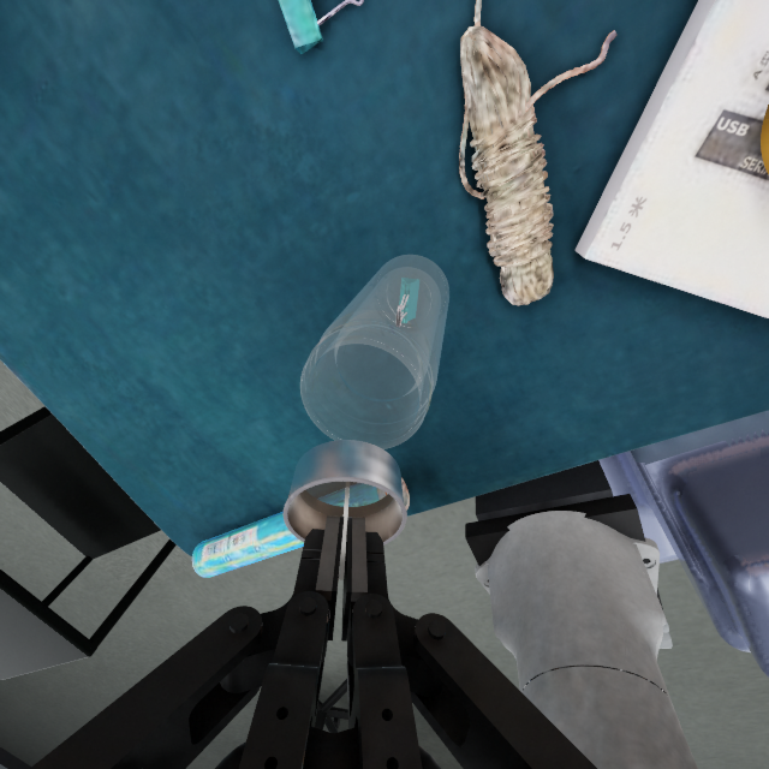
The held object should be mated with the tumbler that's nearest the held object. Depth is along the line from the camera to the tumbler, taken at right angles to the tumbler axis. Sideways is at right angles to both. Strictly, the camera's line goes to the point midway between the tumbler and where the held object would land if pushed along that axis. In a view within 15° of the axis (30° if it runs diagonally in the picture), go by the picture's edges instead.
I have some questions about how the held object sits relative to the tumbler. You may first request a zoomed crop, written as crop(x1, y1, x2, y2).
crop(200, 270, 600, 670)
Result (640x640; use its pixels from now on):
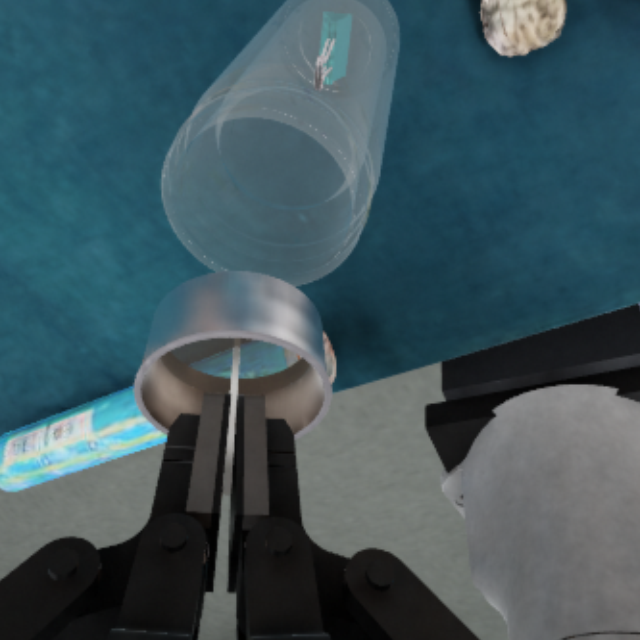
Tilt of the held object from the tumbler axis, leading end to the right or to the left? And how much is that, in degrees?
Left, 13.8°
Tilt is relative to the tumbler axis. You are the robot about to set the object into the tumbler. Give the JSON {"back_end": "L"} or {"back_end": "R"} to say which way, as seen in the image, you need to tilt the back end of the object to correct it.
{"back_end": "L"}
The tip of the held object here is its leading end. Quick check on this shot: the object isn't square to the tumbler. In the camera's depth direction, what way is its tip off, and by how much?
Toward the camera, 4.8°
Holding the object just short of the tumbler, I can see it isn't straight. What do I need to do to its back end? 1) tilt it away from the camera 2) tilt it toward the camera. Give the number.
2
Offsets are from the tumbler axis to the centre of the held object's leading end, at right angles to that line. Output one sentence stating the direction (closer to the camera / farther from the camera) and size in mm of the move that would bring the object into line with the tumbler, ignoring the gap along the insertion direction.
Move it 26.6 mm closer to the camera.
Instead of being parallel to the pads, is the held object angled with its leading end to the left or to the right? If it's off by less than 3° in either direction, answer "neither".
neither
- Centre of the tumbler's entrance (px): [259, 204]
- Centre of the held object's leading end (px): [238, 331]
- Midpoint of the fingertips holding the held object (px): [230, 442]
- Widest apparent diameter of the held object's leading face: 169 px
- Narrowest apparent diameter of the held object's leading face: 112 px
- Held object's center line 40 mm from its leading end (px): [228, 465]
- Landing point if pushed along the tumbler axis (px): [257, 281]
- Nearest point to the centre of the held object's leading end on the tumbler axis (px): [239, 248]
